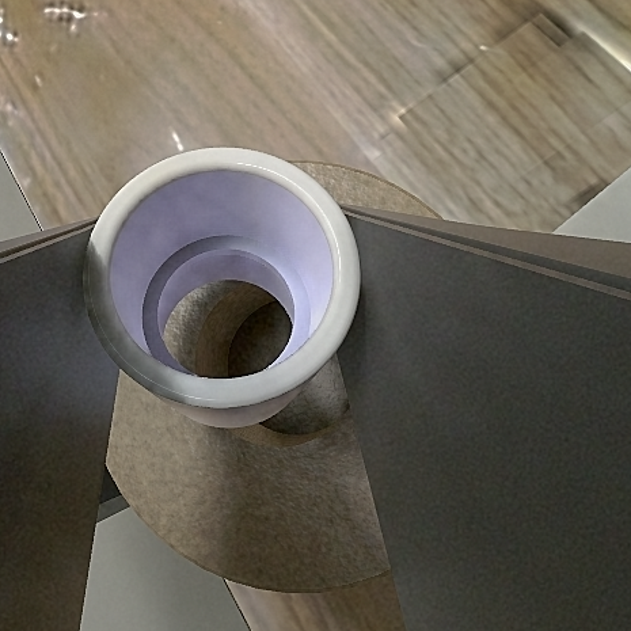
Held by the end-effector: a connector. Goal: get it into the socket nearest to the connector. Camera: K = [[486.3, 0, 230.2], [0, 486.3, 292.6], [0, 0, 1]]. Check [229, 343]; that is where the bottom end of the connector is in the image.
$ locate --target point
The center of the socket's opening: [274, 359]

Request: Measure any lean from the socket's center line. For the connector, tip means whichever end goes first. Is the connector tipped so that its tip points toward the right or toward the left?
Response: Its tip points toward the left.

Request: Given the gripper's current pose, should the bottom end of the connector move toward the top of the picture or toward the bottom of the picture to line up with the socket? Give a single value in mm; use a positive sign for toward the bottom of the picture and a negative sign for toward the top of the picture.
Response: 3.1

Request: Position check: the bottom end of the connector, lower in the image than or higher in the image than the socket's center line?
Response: Higher

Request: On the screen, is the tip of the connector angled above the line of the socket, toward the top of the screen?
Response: No

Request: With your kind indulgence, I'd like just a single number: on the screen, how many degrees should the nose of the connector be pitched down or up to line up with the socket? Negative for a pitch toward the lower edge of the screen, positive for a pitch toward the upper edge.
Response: +7.4°

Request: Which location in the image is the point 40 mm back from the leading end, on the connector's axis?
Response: [222, 275]

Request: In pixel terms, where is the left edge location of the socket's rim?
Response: [194, 360]

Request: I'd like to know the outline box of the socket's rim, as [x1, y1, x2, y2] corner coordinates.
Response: [195, 276, 361, 446]

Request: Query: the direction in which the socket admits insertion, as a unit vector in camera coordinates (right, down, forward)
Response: [0.27, 0.18, 0.95]

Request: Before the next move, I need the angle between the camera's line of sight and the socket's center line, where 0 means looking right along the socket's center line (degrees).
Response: 10.7°

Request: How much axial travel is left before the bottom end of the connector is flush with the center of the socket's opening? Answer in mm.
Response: Can't tell exactly from nearly end-on: roughly 0 to 9 mm. A look from the side would settle it.

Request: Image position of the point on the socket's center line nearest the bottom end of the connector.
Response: [270, 357]

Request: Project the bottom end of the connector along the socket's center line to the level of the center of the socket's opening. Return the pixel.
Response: [234, 345]
